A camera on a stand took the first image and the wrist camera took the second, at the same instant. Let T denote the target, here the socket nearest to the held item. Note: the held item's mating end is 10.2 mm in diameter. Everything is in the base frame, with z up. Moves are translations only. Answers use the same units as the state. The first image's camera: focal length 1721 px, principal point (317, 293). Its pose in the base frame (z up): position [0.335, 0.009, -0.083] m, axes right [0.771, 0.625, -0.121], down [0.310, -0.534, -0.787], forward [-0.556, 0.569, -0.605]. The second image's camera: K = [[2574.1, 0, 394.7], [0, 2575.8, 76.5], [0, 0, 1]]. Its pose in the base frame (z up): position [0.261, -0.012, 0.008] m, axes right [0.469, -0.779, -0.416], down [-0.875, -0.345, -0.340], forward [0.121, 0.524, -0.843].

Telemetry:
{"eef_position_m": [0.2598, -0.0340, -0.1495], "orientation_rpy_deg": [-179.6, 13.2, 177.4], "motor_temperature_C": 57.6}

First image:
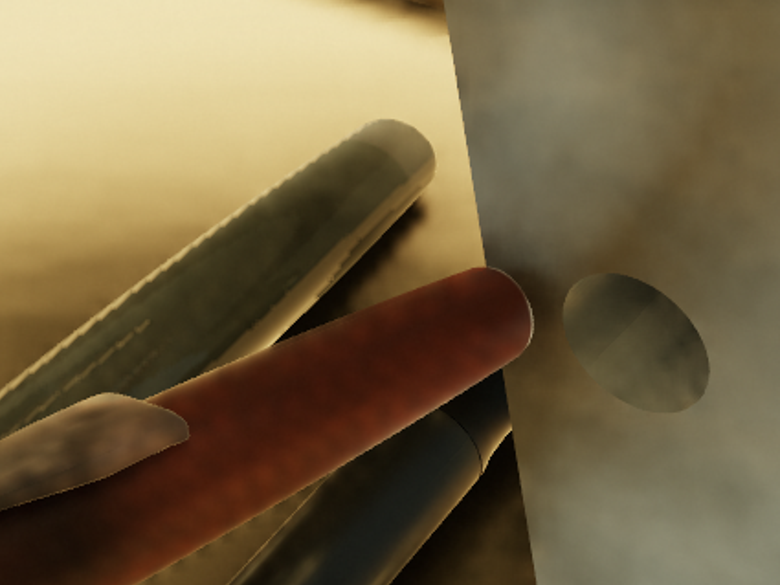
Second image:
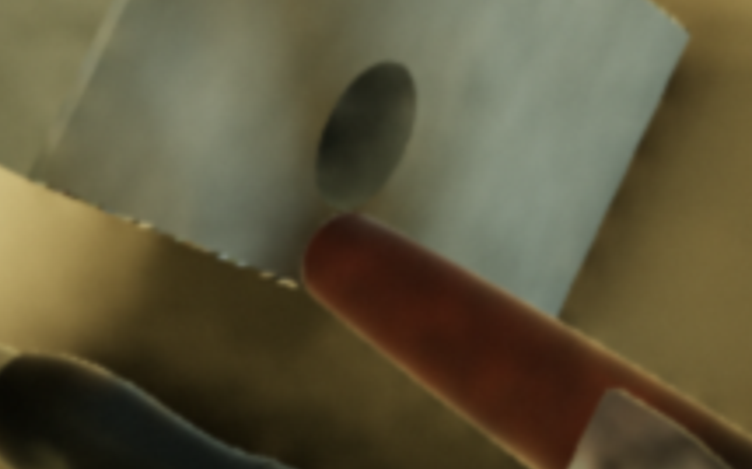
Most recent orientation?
[-179.6, 13.2, 177.4]

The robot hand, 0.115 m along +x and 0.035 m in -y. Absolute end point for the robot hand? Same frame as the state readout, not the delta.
[0.3748, -0.0690, -0.1495]
